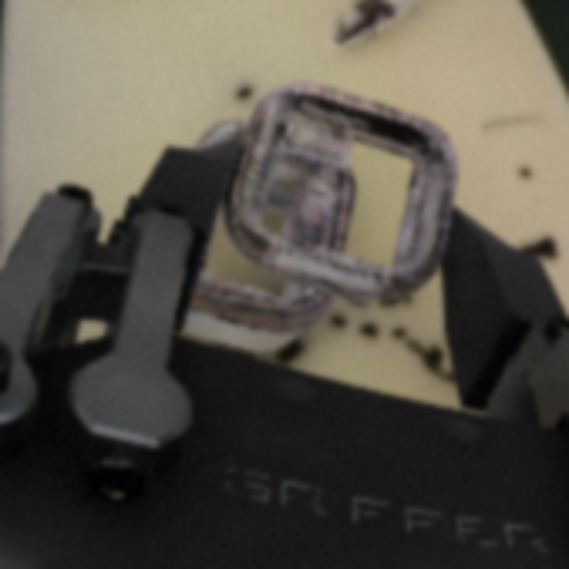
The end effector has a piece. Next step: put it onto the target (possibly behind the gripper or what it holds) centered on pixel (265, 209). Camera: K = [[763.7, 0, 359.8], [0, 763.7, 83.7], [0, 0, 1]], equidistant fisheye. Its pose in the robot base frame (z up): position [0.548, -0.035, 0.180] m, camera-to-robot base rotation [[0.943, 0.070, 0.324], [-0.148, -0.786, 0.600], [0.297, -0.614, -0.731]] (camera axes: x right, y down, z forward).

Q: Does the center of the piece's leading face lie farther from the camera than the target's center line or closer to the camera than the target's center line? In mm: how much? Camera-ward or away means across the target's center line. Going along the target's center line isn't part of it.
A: farther, 6 mm
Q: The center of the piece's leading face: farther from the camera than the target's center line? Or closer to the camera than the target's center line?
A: farther
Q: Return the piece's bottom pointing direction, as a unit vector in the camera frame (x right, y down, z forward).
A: [-0.25, 0.47, 0.85]
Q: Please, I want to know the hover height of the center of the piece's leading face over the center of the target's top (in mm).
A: 9 mm
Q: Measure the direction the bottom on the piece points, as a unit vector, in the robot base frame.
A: [0.07, 0.18, -0.98]
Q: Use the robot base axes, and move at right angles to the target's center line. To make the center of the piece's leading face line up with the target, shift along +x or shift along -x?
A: -x
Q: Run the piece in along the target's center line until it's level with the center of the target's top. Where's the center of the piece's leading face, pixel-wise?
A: [328, 216]
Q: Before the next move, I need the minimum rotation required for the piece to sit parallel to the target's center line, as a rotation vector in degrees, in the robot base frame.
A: [-10, 4, 0]
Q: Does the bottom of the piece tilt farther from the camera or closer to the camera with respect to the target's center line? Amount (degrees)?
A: farther, 11.0°
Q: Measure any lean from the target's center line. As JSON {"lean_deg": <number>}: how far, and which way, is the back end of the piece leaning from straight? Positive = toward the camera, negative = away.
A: {"lean_deg": 11.0}
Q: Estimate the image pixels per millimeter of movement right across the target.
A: 4.3
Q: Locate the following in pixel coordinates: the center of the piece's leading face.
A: [339, 197]
